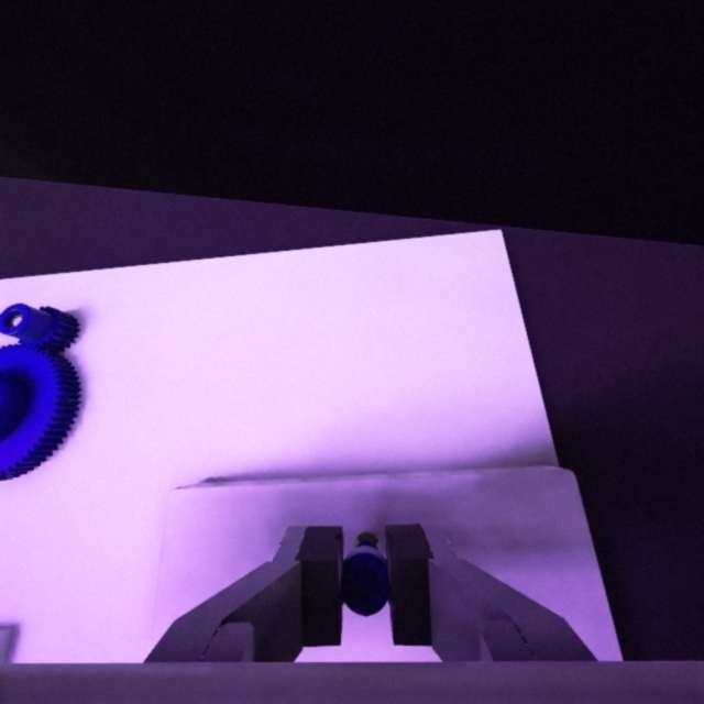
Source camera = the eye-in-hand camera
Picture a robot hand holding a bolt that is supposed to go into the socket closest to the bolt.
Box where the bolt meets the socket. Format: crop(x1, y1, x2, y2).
crop(310, 520, 430, 640)
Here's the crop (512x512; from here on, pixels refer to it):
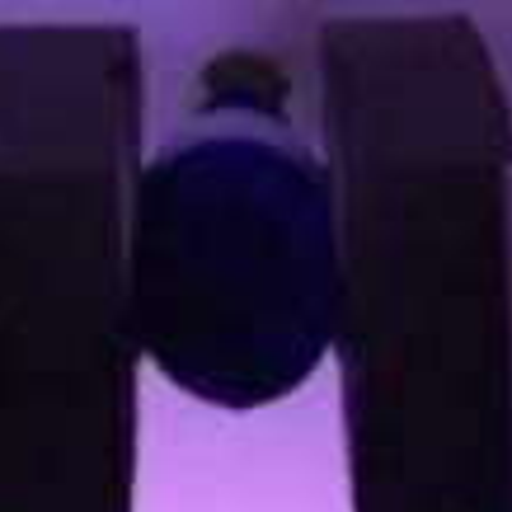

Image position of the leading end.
[242, 145]

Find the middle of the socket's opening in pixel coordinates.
[243, 112]

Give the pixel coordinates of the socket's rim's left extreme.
[188, 103]

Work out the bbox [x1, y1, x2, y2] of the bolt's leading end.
[190, 84, 295, 208]

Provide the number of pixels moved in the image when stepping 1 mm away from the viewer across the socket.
14.1

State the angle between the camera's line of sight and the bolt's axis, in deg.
12°

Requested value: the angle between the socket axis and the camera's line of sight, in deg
17°

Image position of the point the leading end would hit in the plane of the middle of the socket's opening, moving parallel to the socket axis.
[245, 116]

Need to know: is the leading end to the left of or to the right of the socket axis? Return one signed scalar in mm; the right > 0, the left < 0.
0

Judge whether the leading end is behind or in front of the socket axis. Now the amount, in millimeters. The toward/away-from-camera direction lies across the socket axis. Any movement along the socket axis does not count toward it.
0 mm

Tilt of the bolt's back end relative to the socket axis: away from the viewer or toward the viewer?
toward

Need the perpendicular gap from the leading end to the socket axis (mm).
0 mm
